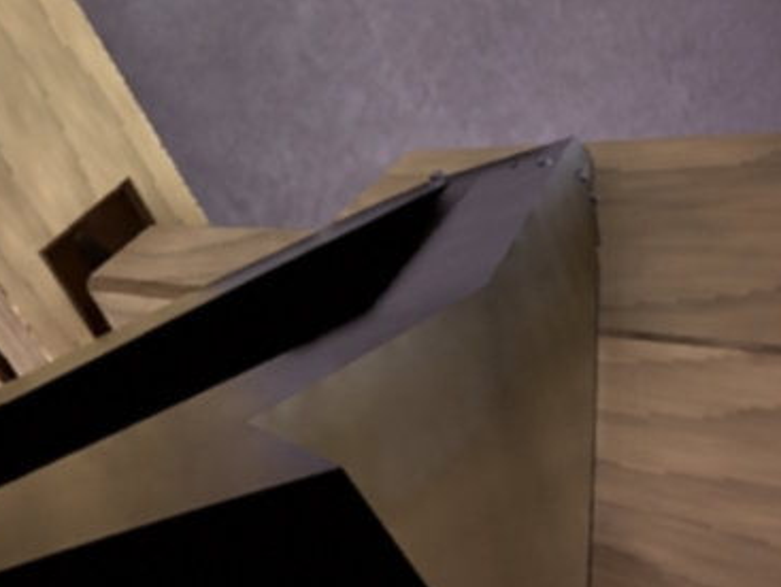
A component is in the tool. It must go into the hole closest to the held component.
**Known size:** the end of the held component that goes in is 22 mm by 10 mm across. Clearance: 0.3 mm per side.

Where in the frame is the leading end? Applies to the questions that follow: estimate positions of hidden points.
(172, 340)
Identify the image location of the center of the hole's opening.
(146, 311)
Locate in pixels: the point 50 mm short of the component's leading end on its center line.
(566, 405)
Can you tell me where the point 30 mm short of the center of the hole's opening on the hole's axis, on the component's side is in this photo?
(339, 353)
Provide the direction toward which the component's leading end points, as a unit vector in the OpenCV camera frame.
[-0.54, 0.00, 0.84]
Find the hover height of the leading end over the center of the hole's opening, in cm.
0.23 cm
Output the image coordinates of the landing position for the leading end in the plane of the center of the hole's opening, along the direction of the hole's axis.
(160, 337)
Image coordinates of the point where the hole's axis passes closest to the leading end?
(158, 313)
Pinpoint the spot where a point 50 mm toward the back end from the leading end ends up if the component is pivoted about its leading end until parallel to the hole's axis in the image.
(571, 438)
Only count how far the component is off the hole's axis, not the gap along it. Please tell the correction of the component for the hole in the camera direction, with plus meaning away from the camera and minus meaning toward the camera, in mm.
-2.3 mm
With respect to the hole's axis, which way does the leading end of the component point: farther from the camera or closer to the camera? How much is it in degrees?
farther, 1°
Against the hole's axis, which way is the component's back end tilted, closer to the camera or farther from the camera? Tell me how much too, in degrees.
closer, 1°
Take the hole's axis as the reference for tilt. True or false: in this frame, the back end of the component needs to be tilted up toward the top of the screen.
False
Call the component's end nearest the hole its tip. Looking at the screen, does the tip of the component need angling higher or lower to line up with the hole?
Higher
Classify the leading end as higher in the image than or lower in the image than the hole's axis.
lower
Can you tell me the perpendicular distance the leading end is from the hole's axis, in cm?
0.32 cm
